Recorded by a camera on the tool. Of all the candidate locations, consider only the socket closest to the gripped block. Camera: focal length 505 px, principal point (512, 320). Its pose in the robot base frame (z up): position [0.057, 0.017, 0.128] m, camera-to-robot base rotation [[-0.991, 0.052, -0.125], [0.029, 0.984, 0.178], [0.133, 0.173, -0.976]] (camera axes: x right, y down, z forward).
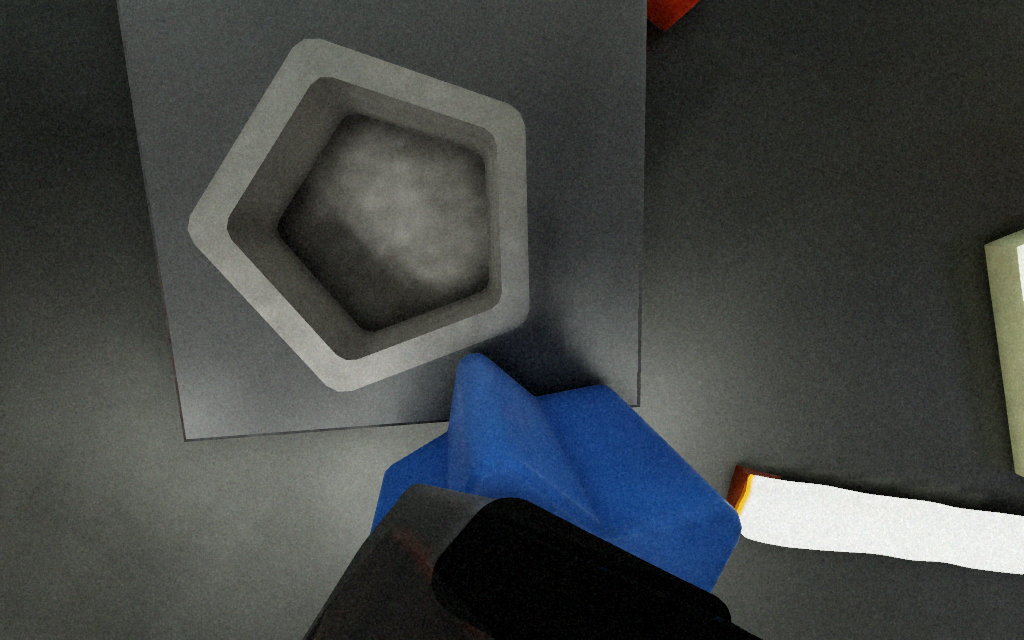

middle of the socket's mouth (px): (379, 224)
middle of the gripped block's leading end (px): (512, 466)
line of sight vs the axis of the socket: 7 deg
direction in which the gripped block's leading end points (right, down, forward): [-0.13, -0.19, 0.97]
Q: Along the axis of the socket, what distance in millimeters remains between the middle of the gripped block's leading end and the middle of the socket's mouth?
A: Hard to tell when looking along the axis: about 0 to 7 mm. A look from the side would settle it.
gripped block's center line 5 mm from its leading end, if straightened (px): (516, 480)
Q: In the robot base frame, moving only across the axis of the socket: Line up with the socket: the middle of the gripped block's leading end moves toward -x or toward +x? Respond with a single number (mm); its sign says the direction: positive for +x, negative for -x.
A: 19.9
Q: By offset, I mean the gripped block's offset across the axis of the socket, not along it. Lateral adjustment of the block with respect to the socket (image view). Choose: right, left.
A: Left
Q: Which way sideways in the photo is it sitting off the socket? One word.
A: right
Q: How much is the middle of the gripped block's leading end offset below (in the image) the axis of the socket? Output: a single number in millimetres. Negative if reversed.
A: 42.2
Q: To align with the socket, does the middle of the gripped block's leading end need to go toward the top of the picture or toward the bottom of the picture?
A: up
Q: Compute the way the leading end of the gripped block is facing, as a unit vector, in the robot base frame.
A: [0.00, -0.01, -1.00]
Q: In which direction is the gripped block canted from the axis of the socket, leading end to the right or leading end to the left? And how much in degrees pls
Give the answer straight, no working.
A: 0 deg
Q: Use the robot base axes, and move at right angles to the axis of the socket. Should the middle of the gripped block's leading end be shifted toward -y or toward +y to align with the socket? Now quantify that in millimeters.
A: -y, 42.8 mm
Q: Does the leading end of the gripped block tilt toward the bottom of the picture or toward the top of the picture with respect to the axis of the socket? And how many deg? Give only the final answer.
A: up, 1 deg
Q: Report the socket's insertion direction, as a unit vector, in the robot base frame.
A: [0.00, 0.00, -1.00]
